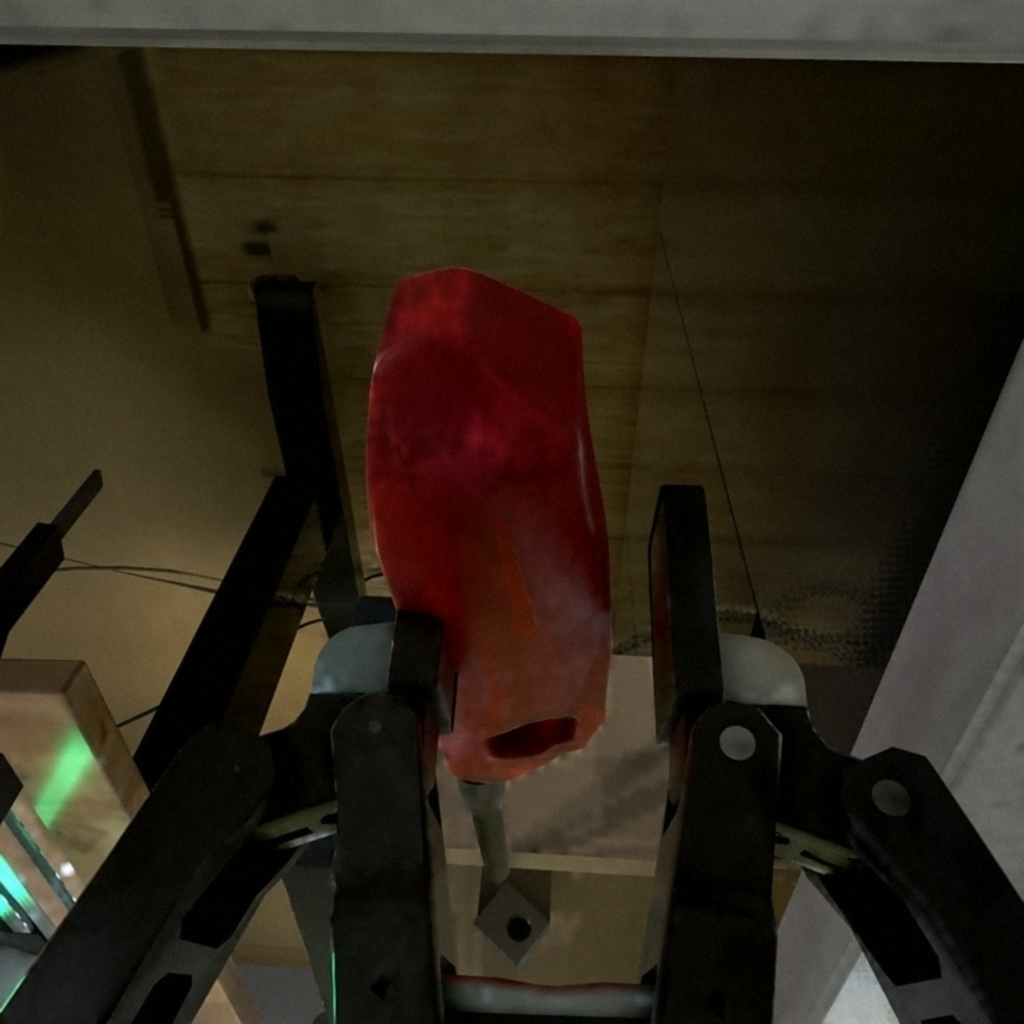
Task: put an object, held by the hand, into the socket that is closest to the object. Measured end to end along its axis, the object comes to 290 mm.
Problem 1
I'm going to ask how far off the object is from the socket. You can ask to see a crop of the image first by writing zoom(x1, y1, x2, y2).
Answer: zoom(430, 840, 580, 990)
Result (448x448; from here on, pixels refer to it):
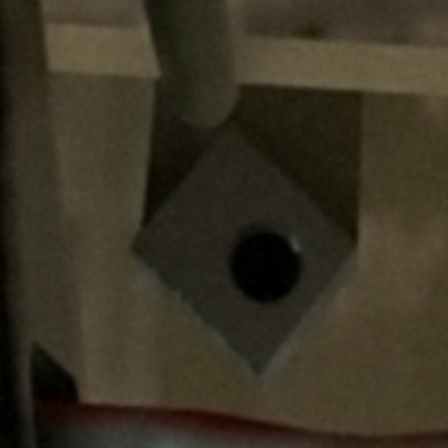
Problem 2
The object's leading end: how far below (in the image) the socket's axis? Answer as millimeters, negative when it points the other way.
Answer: 0.7
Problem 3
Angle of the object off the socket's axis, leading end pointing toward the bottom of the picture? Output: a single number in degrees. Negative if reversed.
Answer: 0
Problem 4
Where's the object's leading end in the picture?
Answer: (201, 87)
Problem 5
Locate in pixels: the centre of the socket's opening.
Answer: (264, 260)
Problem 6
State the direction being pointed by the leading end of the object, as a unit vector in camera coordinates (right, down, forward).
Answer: [0.02, 0.58, 0.82]
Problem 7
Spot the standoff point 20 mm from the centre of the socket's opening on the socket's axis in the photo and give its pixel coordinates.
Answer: (262, 243)
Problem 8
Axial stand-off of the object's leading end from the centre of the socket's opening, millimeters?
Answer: Unclear when looking along the axis: about 136 to 188 mm. A look from the side would settle it.
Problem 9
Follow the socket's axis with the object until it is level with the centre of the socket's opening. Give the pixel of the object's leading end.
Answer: (237, 265)
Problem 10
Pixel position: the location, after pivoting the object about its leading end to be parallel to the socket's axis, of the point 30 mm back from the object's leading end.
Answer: (191, 36)
